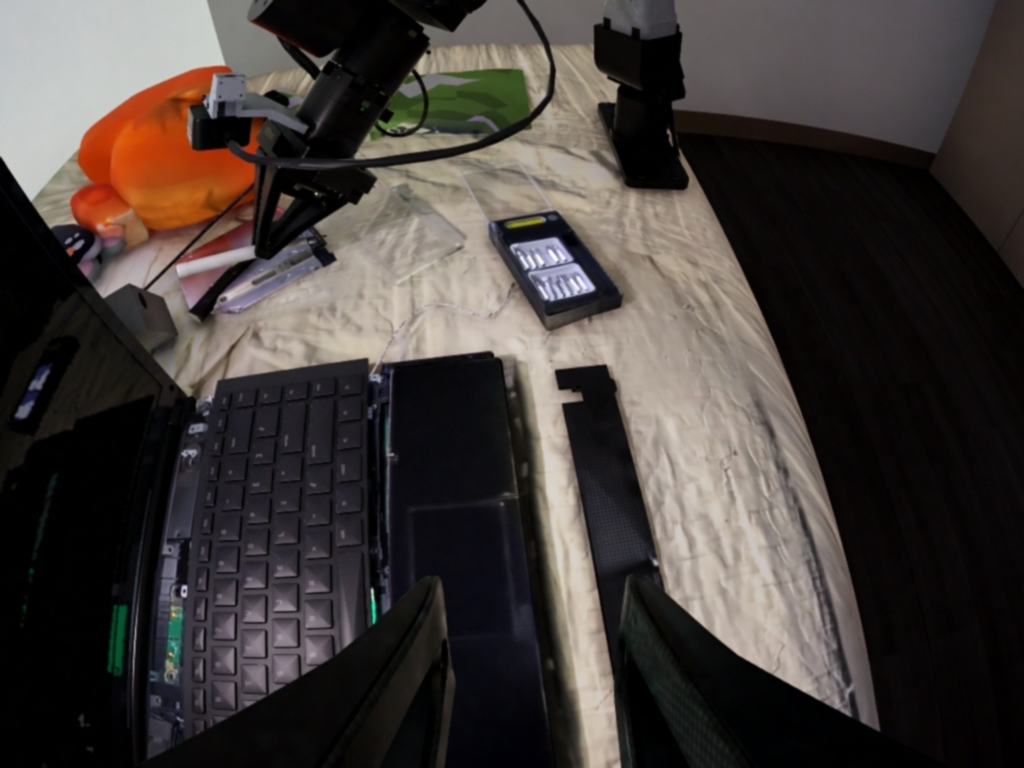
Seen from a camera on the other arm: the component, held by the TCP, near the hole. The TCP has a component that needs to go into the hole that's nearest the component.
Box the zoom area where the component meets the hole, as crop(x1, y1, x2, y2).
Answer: crop(120, 230, 250, 360)
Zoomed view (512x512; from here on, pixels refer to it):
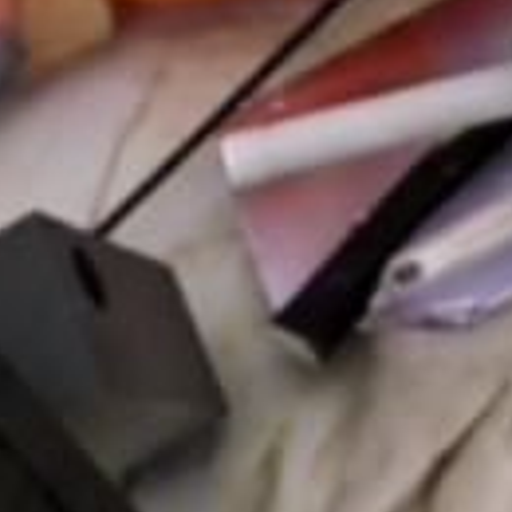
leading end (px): (224, 164)
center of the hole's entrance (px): (89, 278)
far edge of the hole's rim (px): (97, 273)
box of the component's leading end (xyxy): [219, 139, 230, 189]
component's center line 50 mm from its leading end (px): (461, 102)
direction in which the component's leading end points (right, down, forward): [-0.79, 0.29, -0.54]
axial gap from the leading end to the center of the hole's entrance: 3.6 cm
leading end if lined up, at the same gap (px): (239, 195)
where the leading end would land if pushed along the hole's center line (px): (74, 248)
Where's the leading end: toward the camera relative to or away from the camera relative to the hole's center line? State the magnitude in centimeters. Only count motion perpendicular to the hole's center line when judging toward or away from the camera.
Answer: Can't tell exactly from this view: somewhere between 0.7 cm toward and 0.7 cm away. I'd look again from closer, or from another side.
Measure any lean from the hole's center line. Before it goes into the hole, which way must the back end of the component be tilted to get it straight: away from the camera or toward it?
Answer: The back end must be tilted 11° toward the camera.
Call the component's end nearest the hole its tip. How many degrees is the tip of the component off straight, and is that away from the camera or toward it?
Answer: 11°, toward the camera
